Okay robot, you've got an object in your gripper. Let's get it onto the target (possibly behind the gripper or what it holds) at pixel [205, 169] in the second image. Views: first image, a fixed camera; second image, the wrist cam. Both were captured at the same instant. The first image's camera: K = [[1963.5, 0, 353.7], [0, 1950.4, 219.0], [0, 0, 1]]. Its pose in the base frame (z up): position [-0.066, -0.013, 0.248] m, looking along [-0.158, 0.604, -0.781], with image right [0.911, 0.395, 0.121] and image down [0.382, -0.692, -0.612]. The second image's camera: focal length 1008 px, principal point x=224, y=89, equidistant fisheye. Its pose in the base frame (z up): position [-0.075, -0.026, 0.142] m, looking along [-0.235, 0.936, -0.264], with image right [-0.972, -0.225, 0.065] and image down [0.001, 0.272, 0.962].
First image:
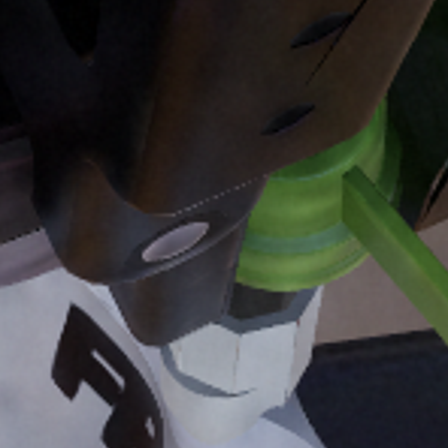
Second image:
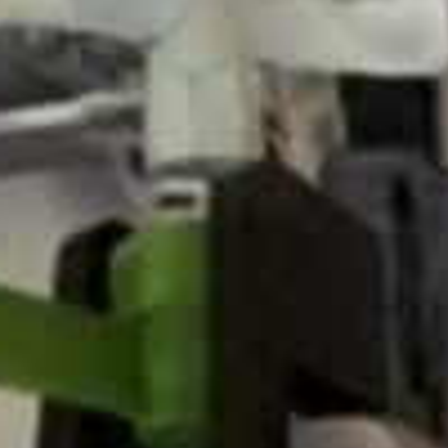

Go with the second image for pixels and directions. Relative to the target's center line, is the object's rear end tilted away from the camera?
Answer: no

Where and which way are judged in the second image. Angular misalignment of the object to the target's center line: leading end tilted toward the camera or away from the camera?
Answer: away

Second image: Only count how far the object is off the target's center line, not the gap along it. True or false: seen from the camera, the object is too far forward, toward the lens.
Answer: False

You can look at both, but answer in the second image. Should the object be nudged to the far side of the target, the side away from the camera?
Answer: No
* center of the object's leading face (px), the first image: x=282, y=178
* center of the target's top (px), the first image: x=245, y=269
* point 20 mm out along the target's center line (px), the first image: x=267, y=104
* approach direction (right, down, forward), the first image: [-0.12, 0.61, 0.78]
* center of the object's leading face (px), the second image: x=195, y=260
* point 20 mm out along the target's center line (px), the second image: x=217, y=361
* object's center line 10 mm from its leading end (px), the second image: x=200, y=347
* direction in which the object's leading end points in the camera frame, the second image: [-0.06, -0.78, 0.62]
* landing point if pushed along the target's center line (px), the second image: x=190, y=174
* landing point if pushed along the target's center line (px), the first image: x=272, y=249

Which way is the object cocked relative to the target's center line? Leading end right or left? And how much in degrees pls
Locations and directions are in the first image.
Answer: 2° right
